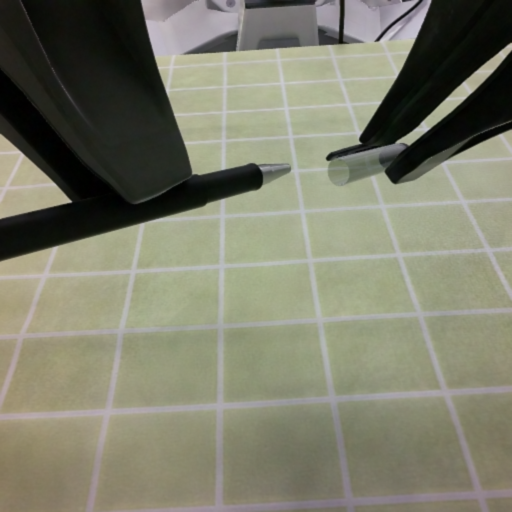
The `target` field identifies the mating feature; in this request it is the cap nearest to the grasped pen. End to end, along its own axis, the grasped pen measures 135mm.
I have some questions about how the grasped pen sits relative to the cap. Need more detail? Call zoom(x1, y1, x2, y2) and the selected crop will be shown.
zoom(210, 80, 380, 250)
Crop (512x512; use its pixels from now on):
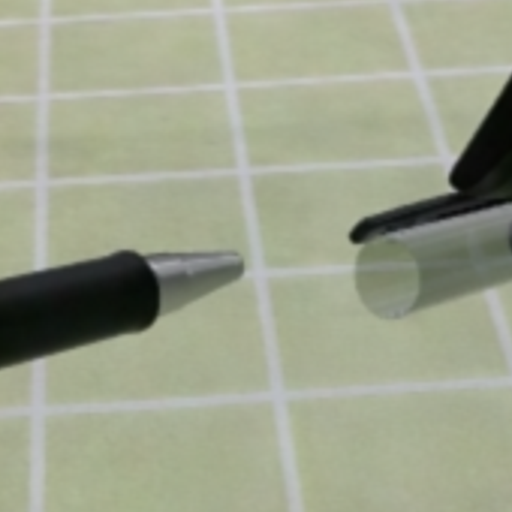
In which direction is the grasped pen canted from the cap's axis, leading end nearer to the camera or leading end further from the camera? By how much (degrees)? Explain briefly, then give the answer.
If it were straight, the grasped pen would be seen about 44° from end-on
It's seen about 45° from end-on
Its tail end leans 45 - 44 = 1° further from the camera, so its leading end points nearer to the camera
So: 1° nearer
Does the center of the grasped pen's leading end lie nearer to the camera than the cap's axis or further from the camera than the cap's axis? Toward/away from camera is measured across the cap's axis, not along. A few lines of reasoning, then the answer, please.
Leading end at (235, 265), cap at (386, 278)
Gap along the axis ≈ 18.8 mm
Pushed straight in, it lands at (343, 239)
Its miss has a component of 33.3 px further from the camera
Scale that way ≈ 6.78 px/mm
Offset = 33.3 / 6.78 = 4.9 mm
So: further
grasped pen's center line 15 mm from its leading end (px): (135, 290)
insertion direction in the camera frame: [0.72, -0.28, 0.63]
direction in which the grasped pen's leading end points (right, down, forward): [0.73, -0.29, 0.62]
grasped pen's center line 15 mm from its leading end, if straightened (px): (136, 289)
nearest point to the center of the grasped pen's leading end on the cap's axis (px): (279, 308)
